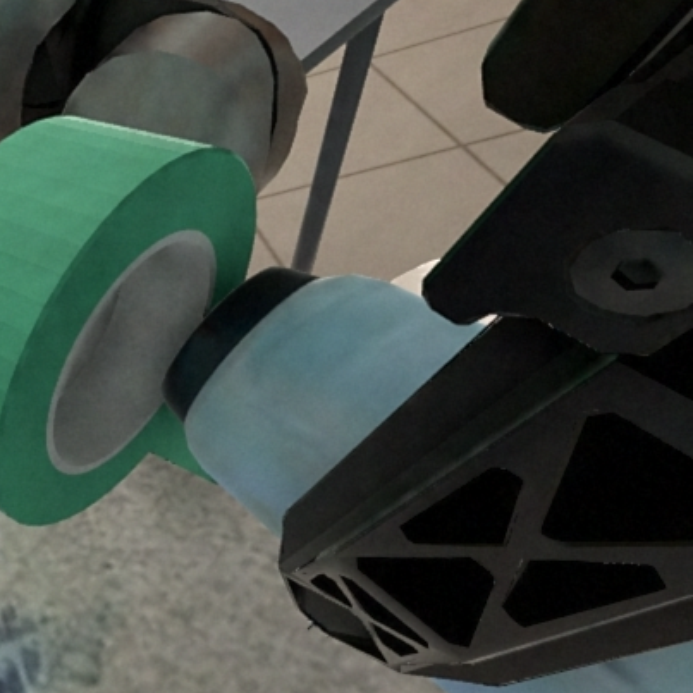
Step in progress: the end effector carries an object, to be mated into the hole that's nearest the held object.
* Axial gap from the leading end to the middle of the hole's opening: 2.8 mm
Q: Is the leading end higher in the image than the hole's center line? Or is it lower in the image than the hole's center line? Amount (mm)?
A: 9.2 mm higher
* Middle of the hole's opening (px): [133, 362]
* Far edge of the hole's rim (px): [176, 376]
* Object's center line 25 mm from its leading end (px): [347, 421]
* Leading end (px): [217, 335]
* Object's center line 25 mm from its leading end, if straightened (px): [369, 393]
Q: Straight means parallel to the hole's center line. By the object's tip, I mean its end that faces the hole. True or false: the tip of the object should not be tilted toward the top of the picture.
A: True
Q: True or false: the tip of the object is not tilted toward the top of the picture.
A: False
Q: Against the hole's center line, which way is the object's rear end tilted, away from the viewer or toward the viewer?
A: Away
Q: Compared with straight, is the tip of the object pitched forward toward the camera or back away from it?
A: The tip is pitched forward toward the camera.
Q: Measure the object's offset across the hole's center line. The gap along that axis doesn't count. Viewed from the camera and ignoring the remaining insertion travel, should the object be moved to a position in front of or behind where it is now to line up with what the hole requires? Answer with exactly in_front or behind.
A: in_front
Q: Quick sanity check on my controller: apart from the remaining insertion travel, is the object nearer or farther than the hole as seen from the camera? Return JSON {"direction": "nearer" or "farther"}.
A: {"direction": "farther"}
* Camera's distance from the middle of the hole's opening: 13.1 cm
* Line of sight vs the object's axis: 75 degrees
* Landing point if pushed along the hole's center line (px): [202, 329]
